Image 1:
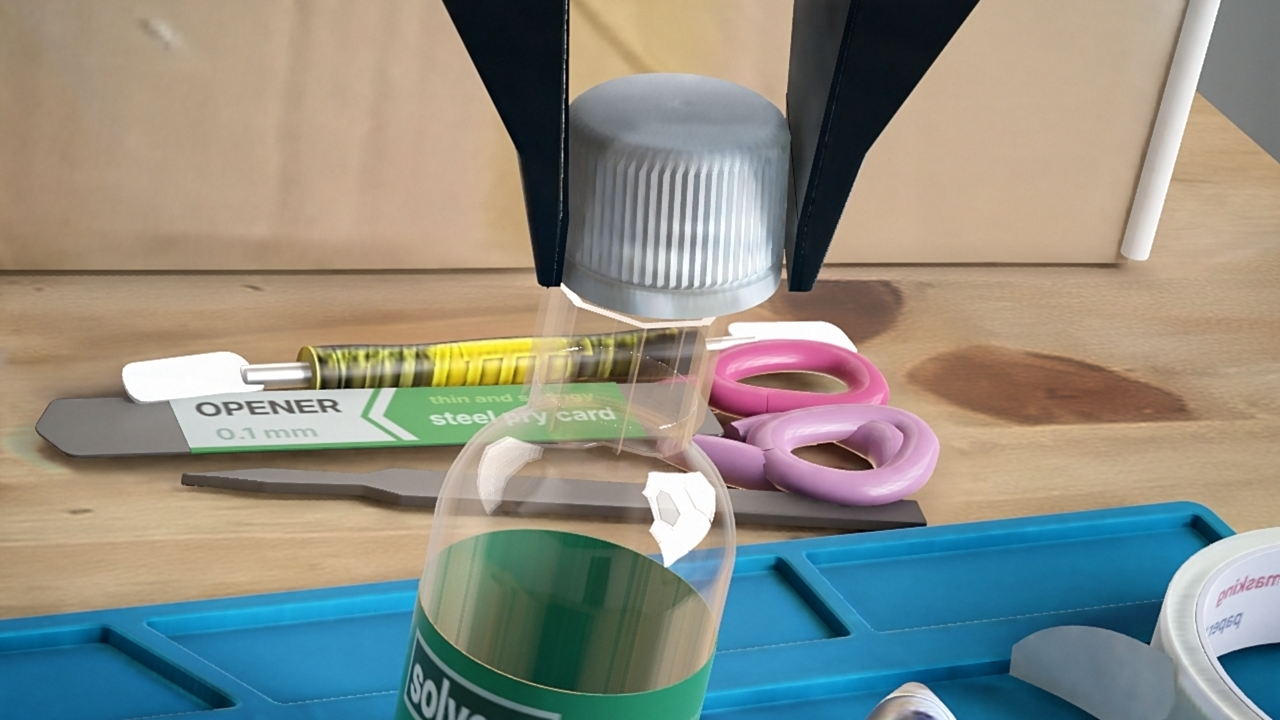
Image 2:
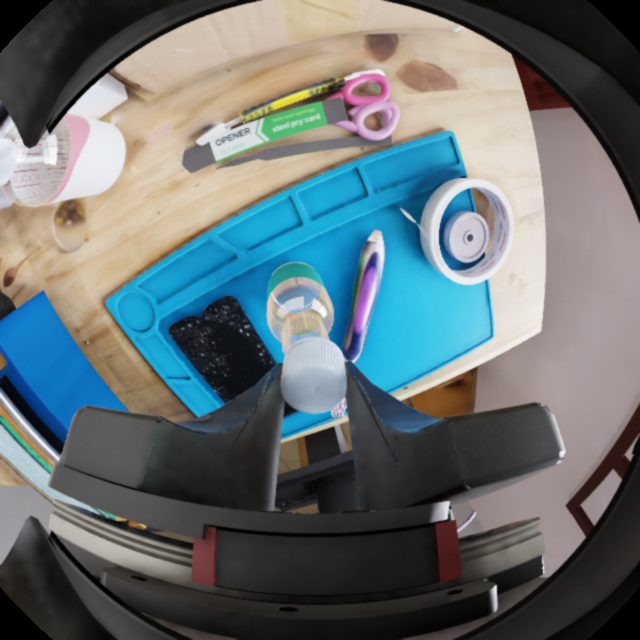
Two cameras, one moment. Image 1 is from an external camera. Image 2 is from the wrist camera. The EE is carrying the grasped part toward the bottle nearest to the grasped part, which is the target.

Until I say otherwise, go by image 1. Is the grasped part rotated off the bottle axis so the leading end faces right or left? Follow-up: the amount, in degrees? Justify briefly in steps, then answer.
Leading end at (667, 269)
20 mm back along its center line: (675, 137)
If it were straight, that would be at (696, 140)
The difference has a component of 20.9 px left
At about 7.31 px/mm, that's 20.9 / 7.31 = 2.9 mm
Its rear end leans asin(2.9 / 20) = 8° that way, so its leading end points right
Answer: right, 8 degrees
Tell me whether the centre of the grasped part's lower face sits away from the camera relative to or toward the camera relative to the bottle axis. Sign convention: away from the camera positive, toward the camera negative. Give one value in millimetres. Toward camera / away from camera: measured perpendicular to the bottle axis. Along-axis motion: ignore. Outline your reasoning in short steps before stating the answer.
Image 1: leading end at (667, 269), bottle at (639, 284)
Image 2: leading end at (314, 362), bottle at (307, 349)
Let g be the gap along the axis, d the offset away from image 1's camera, and s the offset to the right in image 1
s ≈ 3.5 mm
In image 1 it looks 2.9 mm out along the axis: 0.9 g + 0.44 d = 2.9
In image 2 it looks 7.5 mm out along the axis: 0.55 g - 0.8 d + 0.24 s = 7.5
Solving: g = 5.5 mm, d = -4.6 mm
Answer: -4.6
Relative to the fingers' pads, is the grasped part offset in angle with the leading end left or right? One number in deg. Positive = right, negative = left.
0
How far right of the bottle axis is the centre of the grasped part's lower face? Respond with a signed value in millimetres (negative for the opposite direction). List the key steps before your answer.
Leading end at (667, 269), bottle at (639, 284)
Gap along the axis ≈ 5.4 mm
Pushed straight on, it lands at (660, 303)
Its miss has a component of 24.9 px right
Scale that way ≈ 7.11 px/mm
Offset = 24.9 / 7.11 = 3.5 mm
Answer: 3.5
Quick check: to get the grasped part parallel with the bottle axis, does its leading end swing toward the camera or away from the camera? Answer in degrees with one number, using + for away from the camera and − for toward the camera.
0
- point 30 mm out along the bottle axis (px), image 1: (680, 92)
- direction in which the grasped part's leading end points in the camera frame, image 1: [-0.05, 0.89, 0.45]
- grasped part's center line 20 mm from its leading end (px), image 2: (313, 386)
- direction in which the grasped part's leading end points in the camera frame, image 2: [-0.01, -0.43, 0.90]
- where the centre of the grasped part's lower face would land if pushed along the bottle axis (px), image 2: (312, 357)
